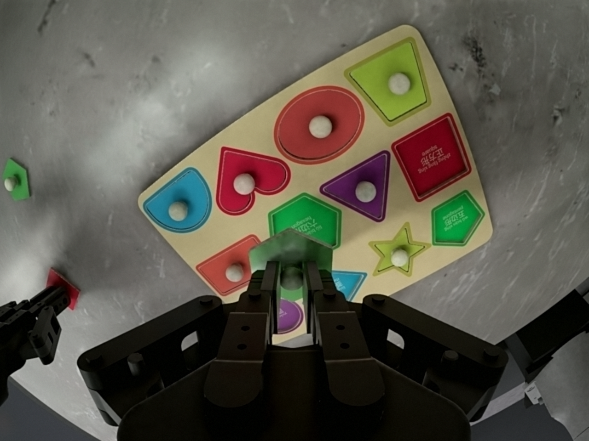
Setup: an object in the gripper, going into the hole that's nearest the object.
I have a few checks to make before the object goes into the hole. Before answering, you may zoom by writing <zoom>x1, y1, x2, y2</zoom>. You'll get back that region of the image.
<zoom>200, 150, 390, 340</zoom>
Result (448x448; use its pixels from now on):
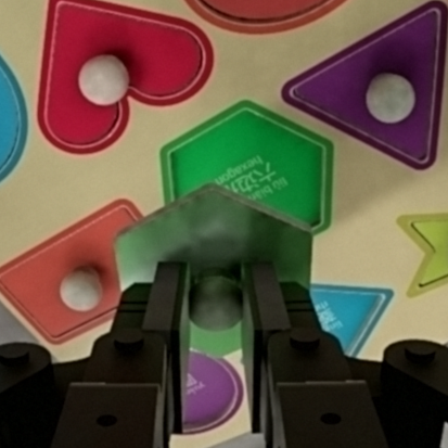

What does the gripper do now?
Swing the object's rear end 3.3° to the near side, pivoting on its leading end. Shift the object 8.9 mm right and 6.1 mm to the far side. Then guide it straight in.

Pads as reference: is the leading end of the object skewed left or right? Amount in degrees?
0.0°

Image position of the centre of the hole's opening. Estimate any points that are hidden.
(248, 189)

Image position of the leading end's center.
(215, 273)

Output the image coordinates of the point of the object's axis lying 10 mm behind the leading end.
(215, 302)

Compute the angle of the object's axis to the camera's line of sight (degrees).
39.4

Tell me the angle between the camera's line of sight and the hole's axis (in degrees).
29.4

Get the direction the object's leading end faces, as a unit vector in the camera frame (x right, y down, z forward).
[-0.02, -0.51, 0.86]

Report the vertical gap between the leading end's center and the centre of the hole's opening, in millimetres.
50.3

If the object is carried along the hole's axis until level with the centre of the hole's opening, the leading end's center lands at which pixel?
(217, 171)

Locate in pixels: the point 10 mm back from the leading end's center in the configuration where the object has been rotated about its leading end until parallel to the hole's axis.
(214, 300)
